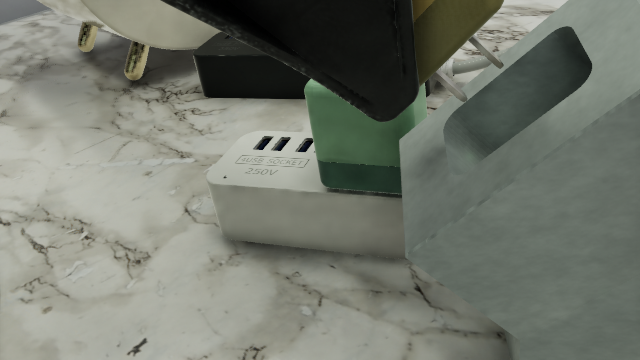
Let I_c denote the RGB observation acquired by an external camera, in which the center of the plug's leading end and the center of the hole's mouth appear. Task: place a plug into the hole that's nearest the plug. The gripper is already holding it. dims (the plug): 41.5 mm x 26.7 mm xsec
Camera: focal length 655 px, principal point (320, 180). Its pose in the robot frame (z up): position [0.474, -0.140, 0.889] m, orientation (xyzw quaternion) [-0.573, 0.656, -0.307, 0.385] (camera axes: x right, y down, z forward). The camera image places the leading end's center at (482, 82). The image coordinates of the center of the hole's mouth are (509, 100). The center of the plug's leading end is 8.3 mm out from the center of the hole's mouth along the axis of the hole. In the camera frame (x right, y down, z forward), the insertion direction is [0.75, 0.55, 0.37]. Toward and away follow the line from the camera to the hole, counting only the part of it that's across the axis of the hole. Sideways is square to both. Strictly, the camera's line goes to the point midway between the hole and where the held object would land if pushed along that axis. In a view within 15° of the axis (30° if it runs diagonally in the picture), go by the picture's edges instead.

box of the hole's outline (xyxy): [441, 19, 598, 183]
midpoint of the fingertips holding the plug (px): (420, 51)
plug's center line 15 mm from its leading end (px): (444, 46)
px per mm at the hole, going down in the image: 3.9
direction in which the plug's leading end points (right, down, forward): [0.76, 0.56, 0.34]
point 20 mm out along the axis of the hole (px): (459, 54)
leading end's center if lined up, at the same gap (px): (489, 82)
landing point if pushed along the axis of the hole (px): (502, 100)

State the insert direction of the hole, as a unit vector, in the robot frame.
[0.00, -0.64, -0.77]

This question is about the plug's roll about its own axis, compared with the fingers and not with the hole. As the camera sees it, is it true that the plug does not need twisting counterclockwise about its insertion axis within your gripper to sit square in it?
Yes

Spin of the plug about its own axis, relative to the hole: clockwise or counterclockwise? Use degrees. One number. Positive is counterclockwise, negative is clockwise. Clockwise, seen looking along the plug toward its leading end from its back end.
7

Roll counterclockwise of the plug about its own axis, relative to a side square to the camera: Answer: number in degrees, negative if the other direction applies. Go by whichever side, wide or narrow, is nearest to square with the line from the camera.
-9

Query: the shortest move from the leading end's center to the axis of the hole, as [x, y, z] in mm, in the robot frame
[-2.6, -1.1, 0.9]

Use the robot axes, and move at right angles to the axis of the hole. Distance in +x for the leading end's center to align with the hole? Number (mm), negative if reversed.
-3

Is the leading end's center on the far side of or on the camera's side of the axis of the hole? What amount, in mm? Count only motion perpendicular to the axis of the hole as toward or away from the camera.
3 mm to the far side

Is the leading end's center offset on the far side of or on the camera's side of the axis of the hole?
far side

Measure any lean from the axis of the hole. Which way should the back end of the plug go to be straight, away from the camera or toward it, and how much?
Toward the camera, 2 degrees.

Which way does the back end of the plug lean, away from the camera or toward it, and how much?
Away from the camera, 2 degrees.
